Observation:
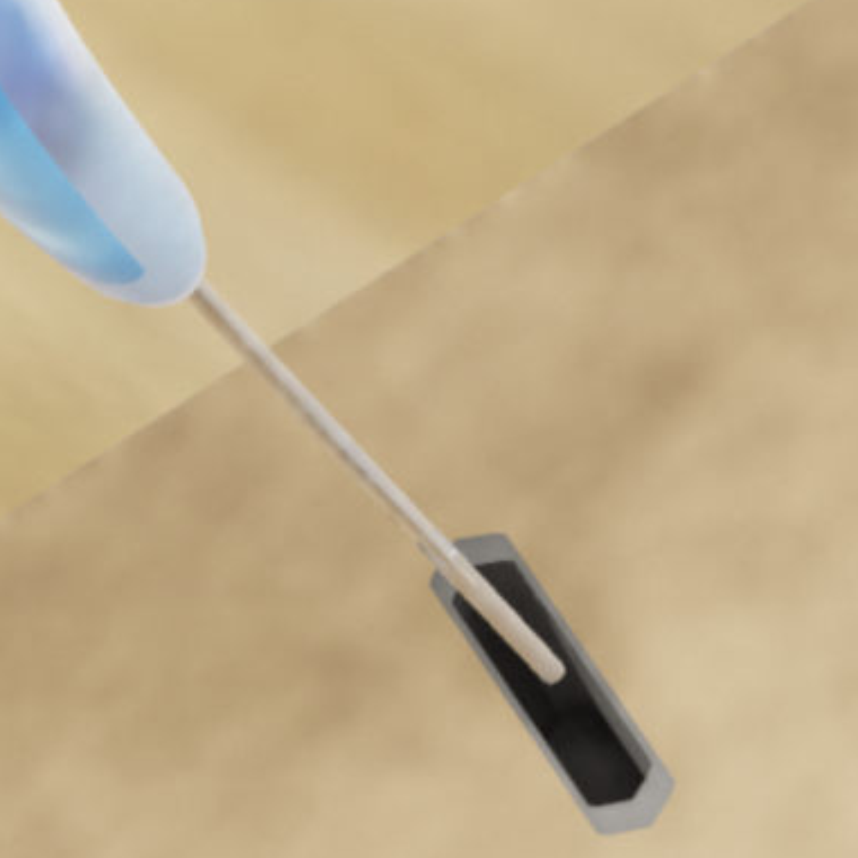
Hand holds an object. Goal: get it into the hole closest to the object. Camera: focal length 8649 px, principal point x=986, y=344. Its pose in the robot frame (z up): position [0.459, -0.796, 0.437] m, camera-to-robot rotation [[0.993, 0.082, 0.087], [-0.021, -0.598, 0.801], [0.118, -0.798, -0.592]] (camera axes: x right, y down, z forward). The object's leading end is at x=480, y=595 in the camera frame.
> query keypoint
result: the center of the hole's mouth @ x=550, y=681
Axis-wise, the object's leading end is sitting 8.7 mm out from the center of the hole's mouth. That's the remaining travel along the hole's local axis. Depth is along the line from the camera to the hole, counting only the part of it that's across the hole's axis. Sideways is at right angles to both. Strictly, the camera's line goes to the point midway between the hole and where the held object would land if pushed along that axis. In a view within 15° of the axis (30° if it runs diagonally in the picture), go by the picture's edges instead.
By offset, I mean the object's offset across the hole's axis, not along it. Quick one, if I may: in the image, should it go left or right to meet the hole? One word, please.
right
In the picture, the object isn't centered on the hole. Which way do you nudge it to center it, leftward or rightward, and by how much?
Rightward, 1.1 mm
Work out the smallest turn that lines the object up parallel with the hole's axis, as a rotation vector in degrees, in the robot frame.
[-7, 4, -1]
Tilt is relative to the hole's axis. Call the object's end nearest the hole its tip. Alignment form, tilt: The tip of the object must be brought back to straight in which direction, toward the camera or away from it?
The tip must be brought back 5.3° toward the camera.
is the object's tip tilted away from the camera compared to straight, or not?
yes
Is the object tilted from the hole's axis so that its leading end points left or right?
Right
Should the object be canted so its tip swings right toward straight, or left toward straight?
Left
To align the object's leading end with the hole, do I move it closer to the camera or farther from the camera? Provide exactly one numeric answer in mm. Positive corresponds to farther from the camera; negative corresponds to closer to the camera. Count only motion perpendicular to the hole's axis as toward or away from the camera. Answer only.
-2.4
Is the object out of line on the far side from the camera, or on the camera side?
On the far side from the camera, 2.4 mm.
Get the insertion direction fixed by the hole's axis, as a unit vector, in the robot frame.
[0.36, 0.33, -0.87]
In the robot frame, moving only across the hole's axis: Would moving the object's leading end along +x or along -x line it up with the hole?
+x
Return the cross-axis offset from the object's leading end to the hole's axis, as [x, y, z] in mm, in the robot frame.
[2.0, -1.8, 0.1]
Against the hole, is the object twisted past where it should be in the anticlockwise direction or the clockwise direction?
anticlockwise
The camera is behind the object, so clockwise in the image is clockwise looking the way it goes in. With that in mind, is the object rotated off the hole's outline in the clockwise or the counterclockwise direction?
It's rotated off in the counterclockwise direction.
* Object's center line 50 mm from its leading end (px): x=179, y=277
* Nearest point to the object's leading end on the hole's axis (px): x=511, y=614
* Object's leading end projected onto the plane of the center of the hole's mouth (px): x=520, y=663
